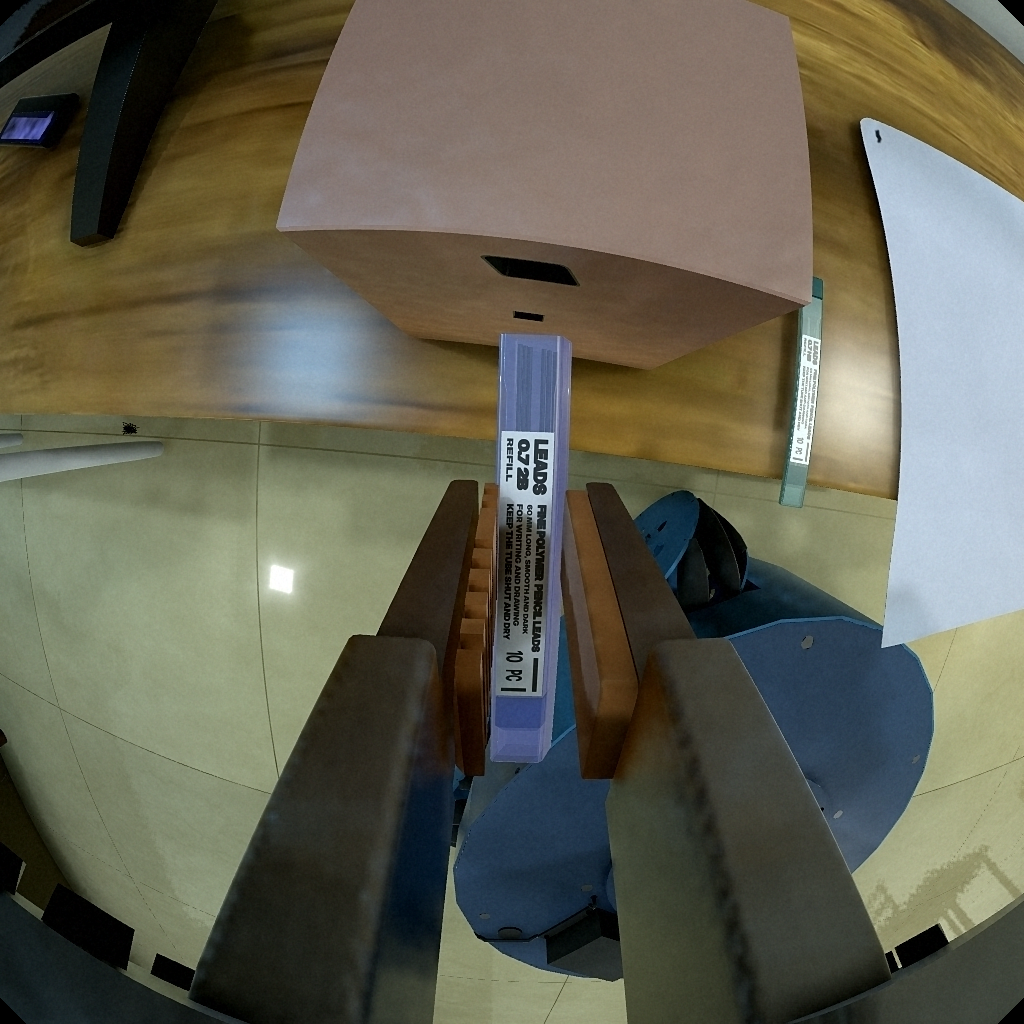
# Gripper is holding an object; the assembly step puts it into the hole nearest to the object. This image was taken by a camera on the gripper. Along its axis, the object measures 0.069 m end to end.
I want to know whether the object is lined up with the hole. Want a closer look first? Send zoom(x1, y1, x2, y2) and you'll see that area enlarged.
zoom(350, 150, 750, 550)
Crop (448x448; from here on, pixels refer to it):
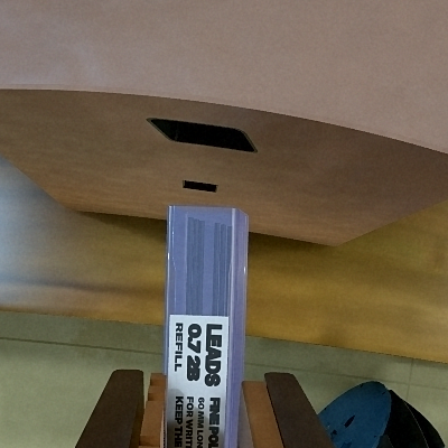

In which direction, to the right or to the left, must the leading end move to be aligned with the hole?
left

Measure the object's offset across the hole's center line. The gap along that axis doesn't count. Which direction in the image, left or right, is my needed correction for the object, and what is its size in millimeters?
Left, 1.9 mm

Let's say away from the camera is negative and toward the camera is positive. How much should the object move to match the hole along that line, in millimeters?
+2.0 mm

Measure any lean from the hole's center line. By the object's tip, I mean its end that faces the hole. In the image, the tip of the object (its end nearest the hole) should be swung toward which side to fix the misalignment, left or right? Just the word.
right

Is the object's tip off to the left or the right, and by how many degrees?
The left, 6°
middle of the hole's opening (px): [204, 135]
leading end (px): [209, 209]
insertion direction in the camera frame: [0.13, -0.98, -0.17]
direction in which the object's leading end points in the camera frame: [0.03, -0.99, -0.16]
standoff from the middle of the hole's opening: 9.5 mm
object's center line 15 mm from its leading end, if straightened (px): [193, 323]
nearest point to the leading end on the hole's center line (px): [195, 204]
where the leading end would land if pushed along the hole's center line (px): [218, 141]
